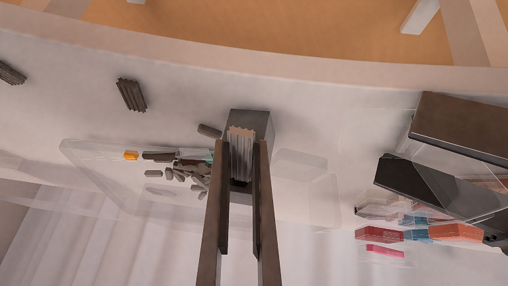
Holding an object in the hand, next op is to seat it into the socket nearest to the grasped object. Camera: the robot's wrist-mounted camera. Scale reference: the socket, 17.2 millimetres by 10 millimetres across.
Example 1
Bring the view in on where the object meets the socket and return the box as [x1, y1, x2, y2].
[180, 110, 280, 210]
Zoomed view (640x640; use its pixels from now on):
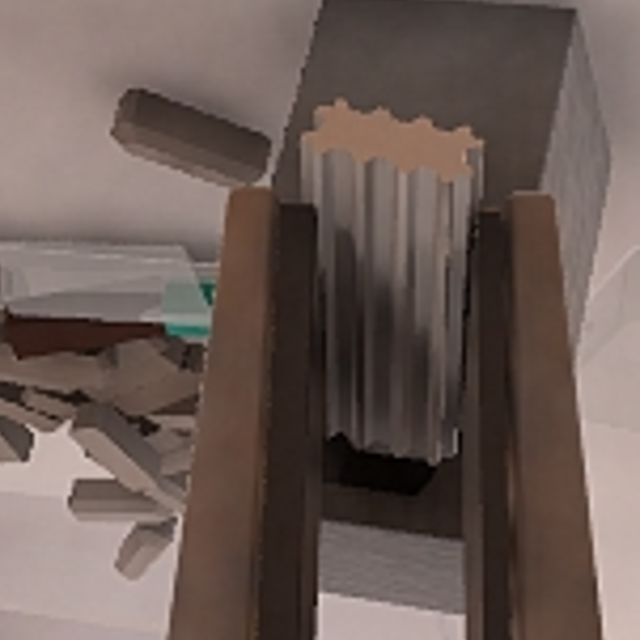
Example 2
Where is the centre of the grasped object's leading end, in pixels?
(389, 423)
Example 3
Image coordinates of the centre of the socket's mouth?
(359, 440)
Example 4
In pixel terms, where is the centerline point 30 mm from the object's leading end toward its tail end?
(391, 194)
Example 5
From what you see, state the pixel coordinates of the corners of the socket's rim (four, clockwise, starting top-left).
(294, 384), (449, 405), (428, 498), (270, 474)
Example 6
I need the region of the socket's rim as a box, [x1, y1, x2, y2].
[270, 384, 449, 498]
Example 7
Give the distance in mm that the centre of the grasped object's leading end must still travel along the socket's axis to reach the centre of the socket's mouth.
12.4 mm
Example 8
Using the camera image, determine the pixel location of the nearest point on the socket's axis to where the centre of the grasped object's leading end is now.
(328, 399)
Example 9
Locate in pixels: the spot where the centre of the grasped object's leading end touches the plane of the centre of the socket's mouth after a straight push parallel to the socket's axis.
(416, 463)
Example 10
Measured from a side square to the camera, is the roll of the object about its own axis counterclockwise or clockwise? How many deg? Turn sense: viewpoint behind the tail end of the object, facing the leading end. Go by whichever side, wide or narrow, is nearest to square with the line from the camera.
clockwise, 17°
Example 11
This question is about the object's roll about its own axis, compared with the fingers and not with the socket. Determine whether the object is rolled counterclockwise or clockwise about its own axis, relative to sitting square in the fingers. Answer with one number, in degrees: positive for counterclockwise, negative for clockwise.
-17
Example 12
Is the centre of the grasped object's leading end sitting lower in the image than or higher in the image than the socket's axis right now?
lower
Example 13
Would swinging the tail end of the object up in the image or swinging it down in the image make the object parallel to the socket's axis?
down
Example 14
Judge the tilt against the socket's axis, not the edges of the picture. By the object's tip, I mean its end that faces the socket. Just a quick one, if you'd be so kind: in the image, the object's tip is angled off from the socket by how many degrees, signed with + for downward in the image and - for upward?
+20°
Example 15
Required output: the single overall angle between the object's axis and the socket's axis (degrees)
24°
